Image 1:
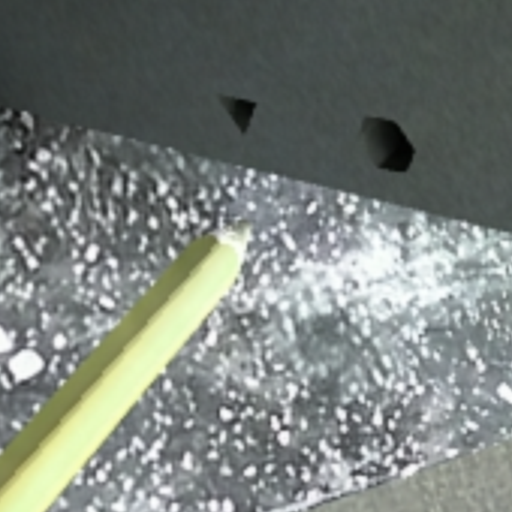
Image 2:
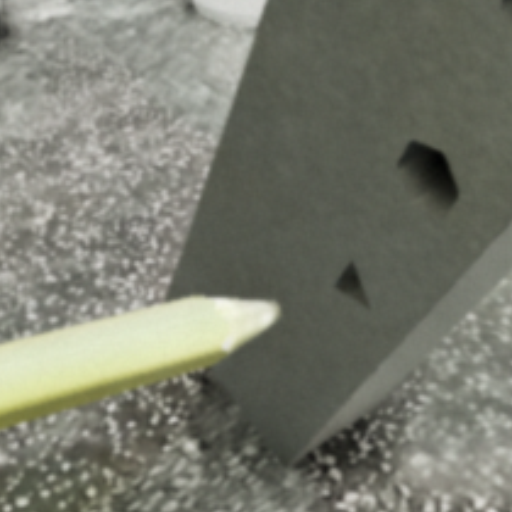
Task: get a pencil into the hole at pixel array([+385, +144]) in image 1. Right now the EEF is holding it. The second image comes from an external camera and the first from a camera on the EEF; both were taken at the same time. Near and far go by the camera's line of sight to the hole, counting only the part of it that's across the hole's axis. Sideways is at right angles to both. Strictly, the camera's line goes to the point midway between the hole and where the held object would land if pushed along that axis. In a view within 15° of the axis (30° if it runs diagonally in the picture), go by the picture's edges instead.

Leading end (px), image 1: (245, 224)
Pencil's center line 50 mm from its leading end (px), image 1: (74, 421)
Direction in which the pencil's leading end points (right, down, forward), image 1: [0.32, -0.46, 0.83]
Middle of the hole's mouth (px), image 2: (427, 180)
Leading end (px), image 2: (277, 310)
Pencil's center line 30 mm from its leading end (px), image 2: (59, 370)
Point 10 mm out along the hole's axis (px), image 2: (368, 212)
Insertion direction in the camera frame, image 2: [0.77, -0.49, 0.41]
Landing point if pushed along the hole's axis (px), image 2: (404, 236)
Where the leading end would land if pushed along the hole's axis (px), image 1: (330, 142)
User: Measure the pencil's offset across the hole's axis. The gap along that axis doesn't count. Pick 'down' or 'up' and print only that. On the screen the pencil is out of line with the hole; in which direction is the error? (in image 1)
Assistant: up
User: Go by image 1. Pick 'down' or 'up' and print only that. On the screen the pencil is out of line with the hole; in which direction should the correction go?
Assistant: down
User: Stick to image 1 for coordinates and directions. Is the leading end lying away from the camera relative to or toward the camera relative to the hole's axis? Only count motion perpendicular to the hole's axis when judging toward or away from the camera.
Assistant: Away
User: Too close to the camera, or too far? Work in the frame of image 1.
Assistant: Too far.
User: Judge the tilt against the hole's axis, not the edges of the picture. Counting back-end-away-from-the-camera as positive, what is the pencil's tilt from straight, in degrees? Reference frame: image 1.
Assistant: -15.4 degrees
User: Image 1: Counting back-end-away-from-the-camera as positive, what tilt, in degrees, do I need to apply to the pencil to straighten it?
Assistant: 15.4 degrees
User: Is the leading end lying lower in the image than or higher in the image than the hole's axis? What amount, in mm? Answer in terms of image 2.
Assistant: Lower, 4.8 mm
